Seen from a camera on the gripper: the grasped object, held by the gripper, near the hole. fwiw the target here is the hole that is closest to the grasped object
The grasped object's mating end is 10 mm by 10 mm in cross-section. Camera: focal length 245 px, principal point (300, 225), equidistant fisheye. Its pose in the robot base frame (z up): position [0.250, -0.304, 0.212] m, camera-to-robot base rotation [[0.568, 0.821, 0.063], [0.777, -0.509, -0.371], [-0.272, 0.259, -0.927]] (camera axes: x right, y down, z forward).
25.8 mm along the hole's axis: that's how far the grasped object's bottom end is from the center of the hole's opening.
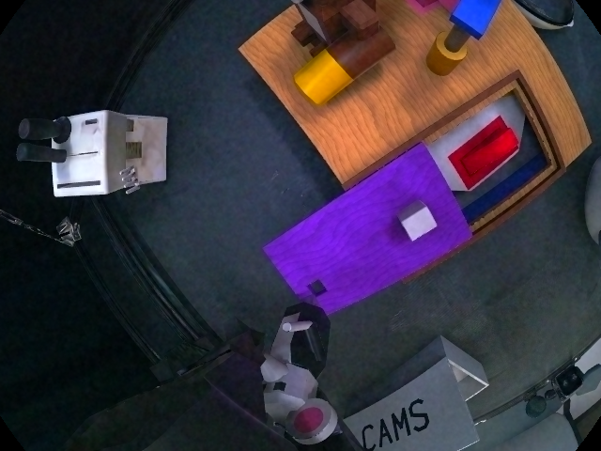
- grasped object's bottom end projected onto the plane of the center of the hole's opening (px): (319, 281)

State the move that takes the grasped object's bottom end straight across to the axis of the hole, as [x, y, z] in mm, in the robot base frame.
[4.0, -5.3, 0.0]
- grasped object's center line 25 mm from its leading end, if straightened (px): (301, 322)

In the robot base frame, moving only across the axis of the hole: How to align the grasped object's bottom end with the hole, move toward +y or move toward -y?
-y
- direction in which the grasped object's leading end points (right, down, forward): [0.17, -0.26, 0.95]
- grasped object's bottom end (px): (311, 299)
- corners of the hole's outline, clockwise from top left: (306, 285), (318, 279), (327, 291), (314, 297)

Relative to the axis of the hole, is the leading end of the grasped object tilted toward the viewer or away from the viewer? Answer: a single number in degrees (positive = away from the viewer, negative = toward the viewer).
+2
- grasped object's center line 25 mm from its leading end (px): (305, 322)

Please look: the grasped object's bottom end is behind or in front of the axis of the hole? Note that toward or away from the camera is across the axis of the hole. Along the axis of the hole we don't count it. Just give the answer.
in front

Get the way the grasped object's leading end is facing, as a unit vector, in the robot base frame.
[-0.06, -0.09, -0.99]

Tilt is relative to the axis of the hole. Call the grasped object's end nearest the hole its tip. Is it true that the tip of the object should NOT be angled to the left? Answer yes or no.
yes
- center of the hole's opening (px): (316, 288)
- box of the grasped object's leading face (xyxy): [303, 292, 319, 306]

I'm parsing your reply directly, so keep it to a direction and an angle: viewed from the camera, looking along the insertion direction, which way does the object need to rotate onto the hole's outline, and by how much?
counterclockwise 8°
